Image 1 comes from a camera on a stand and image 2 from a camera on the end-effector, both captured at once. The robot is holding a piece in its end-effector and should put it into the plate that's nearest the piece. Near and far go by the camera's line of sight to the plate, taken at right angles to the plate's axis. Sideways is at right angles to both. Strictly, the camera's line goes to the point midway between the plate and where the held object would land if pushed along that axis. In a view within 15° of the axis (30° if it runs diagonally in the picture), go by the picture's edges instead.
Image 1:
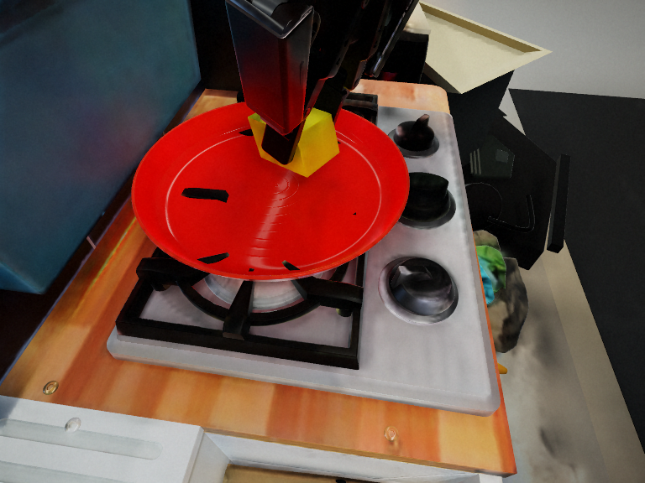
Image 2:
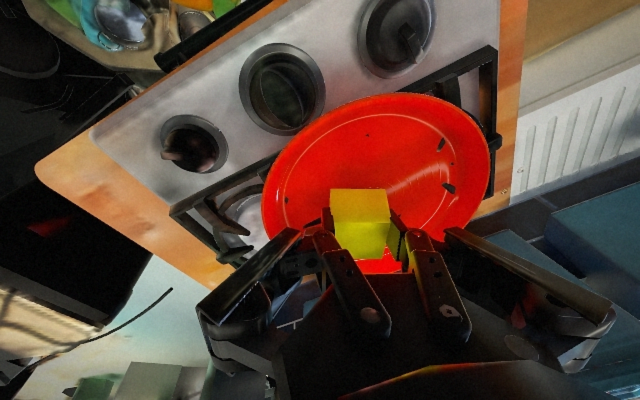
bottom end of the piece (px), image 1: (300, 154)
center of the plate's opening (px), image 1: (274, 167)
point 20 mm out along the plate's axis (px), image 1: (271, 142)
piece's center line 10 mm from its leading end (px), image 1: (301, 141)
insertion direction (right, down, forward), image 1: [-0.02, 0.64, 0.76]
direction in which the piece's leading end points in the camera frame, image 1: [-0.06, 0.71, 0.70]
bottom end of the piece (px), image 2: (355, 209)
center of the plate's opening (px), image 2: (375, 213)
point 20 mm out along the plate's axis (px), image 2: (383, 231)
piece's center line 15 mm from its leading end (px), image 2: (357, 222)
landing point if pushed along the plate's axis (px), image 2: (354, 206)
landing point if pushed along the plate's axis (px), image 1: (300, 158)
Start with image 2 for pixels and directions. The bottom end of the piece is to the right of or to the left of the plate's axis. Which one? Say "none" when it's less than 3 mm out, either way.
left
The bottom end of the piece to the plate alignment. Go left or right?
right
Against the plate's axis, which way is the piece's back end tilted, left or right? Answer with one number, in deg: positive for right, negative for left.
-6
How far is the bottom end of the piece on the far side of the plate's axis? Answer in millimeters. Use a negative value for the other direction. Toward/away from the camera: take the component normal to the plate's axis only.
-15.7
